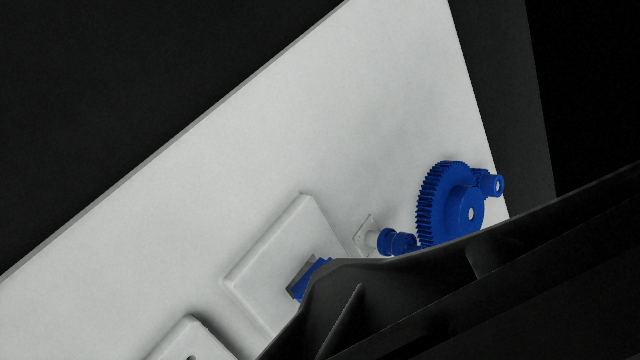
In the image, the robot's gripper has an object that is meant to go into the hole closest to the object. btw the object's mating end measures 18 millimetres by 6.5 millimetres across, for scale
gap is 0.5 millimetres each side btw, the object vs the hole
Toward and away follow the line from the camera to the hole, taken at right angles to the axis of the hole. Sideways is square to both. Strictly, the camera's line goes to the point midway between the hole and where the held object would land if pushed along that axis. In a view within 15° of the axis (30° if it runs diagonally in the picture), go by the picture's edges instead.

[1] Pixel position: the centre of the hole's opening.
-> (303, 276)

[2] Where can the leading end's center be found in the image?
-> (310, 278)

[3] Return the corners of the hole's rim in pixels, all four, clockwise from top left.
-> (313, 252), (321, 264), (293, 300), (285, 288)

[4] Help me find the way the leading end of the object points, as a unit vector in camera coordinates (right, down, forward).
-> [-0.39, -0.03, 0.92]

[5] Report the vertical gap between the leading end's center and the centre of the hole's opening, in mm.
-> 4

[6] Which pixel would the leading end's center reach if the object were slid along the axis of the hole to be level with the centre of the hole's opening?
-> (303, 275)

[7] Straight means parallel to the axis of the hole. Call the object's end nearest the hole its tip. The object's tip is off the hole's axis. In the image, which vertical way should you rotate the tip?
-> Down

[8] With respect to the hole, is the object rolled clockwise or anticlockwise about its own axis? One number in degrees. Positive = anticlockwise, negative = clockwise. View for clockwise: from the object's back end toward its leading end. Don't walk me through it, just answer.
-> +3

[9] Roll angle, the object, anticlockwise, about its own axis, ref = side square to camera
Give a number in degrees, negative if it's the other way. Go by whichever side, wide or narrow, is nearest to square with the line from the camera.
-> -11

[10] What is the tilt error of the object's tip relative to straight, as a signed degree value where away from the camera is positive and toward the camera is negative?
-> +20°

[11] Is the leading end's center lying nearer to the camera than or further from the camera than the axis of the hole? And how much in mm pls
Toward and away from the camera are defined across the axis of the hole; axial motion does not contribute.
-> 0 mm
